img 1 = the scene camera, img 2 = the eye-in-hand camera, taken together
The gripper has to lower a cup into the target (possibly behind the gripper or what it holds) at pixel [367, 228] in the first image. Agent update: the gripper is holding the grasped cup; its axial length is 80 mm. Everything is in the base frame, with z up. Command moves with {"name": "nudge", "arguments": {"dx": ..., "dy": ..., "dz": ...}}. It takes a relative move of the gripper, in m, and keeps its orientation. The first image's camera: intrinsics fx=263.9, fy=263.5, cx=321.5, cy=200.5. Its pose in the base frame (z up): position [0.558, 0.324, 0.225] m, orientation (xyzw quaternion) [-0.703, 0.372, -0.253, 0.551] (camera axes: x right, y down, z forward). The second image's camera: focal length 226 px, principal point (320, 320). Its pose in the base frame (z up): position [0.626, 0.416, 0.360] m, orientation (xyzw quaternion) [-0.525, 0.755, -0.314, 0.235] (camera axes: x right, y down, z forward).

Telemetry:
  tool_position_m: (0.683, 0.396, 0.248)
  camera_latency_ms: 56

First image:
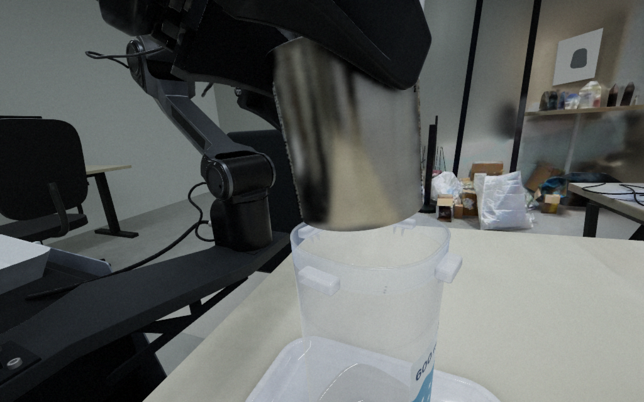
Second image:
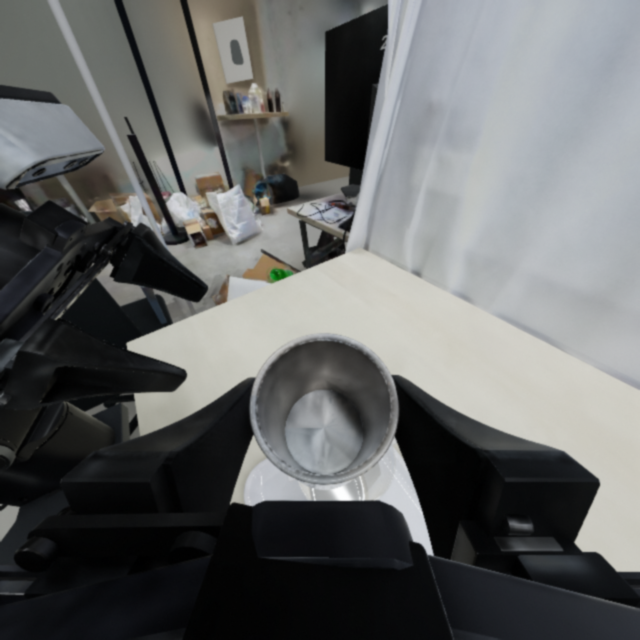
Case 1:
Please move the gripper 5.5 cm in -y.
{"name": "nudge", "arguments": {"dx": 0.000, "dy": -0.055, "dz": 0.000}}
